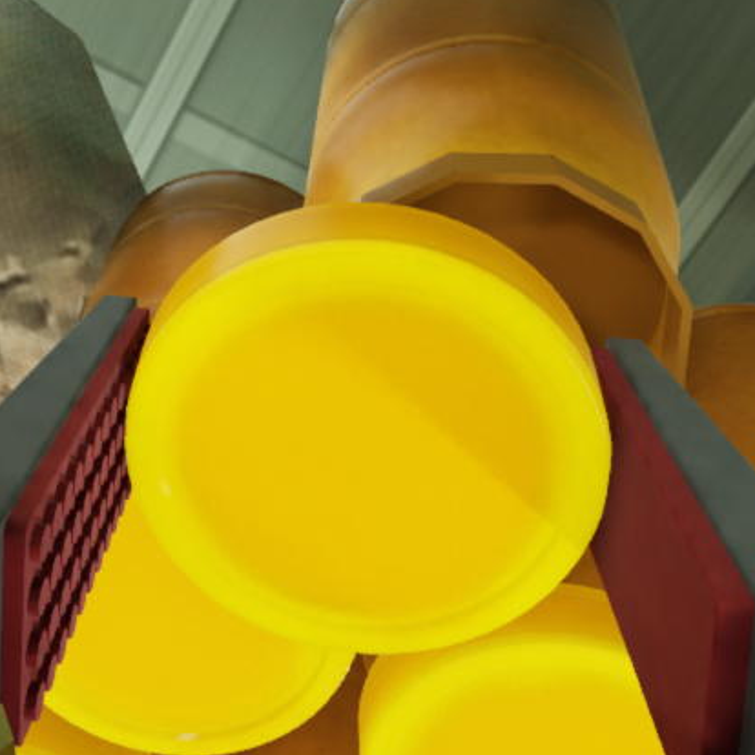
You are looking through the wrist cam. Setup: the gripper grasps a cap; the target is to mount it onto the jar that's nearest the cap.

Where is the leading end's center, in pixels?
(363, 410)
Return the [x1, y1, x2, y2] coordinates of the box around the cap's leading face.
[139, 202, 599, 594]
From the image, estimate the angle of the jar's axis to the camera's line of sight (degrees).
32
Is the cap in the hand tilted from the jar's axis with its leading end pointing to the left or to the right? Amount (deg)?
1 degree right
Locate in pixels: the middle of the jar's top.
(496, 344)
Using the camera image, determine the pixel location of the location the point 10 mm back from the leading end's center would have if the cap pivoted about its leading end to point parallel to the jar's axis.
(363, 461)
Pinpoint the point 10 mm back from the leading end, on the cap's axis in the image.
(362, 462)
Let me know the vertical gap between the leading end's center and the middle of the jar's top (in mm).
12.6
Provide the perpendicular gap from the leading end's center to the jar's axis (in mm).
18.3
